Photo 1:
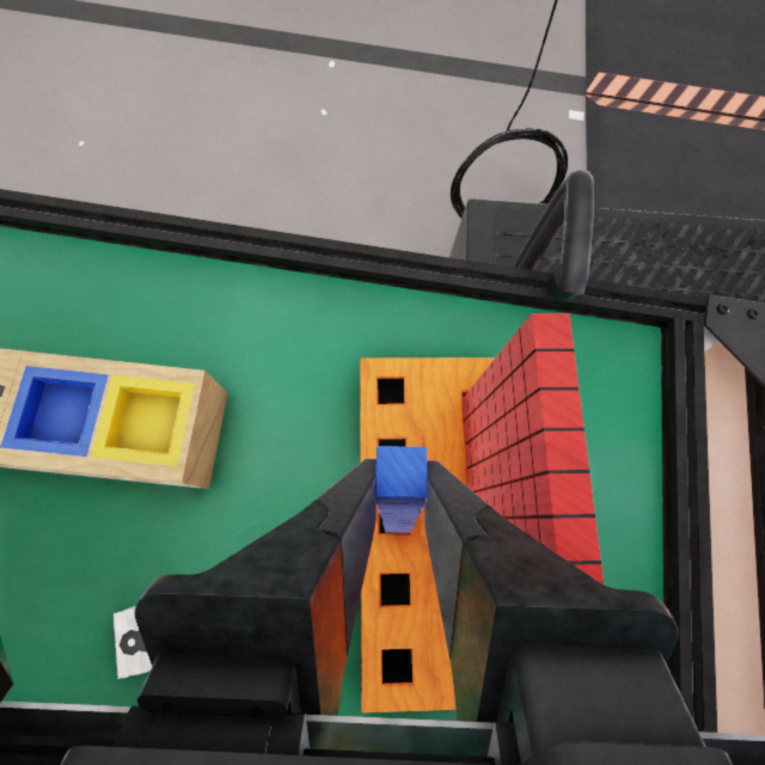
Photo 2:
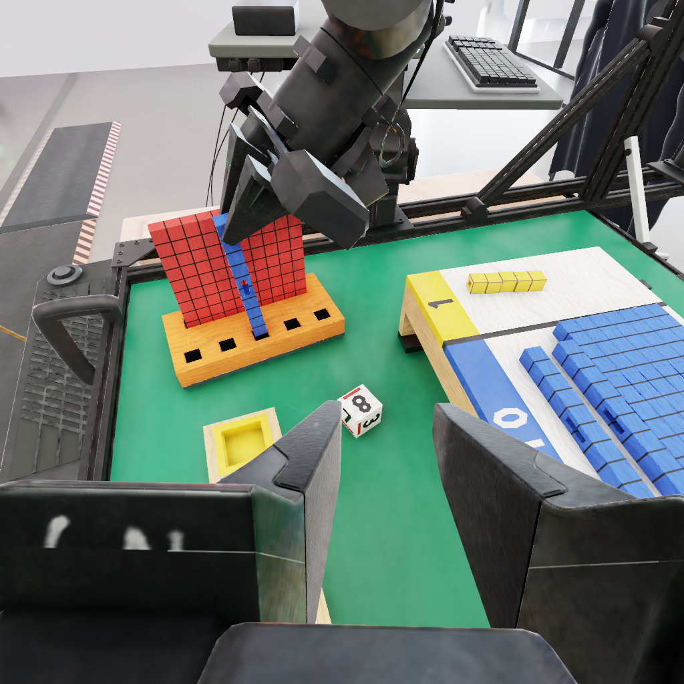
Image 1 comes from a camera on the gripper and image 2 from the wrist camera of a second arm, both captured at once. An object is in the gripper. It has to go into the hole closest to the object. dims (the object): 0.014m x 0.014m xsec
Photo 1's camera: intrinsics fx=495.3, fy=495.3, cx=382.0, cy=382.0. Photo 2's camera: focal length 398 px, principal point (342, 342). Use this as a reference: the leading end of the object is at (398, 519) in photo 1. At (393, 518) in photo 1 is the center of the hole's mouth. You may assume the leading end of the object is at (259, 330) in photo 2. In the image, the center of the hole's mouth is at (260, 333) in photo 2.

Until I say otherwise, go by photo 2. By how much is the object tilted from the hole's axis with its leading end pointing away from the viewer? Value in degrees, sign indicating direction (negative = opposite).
4
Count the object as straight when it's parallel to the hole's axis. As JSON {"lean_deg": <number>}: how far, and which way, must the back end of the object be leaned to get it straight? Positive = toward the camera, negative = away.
{"lean_deg": -4}
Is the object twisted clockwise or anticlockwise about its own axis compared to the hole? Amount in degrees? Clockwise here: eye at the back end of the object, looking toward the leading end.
Clockwise, 2°
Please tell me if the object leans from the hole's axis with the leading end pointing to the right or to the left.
Right
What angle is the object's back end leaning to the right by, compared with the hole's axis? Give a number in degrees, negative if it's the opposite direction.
-4
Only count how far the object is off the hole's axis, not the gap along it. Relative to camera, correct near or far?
Near
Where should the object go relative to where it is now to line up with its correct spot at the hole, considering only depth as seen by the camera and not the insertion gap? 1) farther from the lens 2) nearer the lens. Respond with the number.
2
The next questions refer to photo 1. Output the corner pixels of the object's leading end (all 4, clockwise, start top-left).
(385, 505), (411, 506), (411, 533), (384, 532)
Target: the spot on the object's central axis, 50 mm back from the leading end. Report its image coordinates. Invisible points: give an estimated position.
(398, 508)
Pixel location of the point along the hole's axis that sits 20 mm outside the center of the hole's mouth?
(396, 518)
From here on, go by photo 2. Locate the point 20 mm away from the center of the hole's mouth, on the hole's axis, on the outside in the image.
(257, 320)
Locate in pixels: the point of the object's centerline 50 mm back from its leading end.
(248, 297)
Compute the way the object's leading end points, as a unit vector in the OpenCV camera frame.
[0.05, 0.60, 0.80]
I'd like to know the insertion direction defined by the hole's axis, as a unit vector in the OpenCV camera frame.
[0.00, 0.68, 0.74]
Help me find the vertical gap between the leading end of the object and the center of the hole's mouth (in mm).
3.3 mm
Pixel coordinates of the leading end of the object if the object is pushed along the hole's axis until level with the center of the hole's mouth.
(260, 332)
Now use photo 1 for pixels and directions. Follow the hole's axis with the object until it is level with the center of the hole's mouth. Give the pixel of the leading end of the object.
(397, 519)
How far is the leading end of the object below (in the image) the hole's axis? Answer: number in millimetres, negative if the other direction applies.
0.3
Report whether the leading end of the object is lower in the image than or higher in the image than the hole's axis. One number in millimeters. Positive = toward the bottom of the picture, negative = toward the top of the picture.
0.3
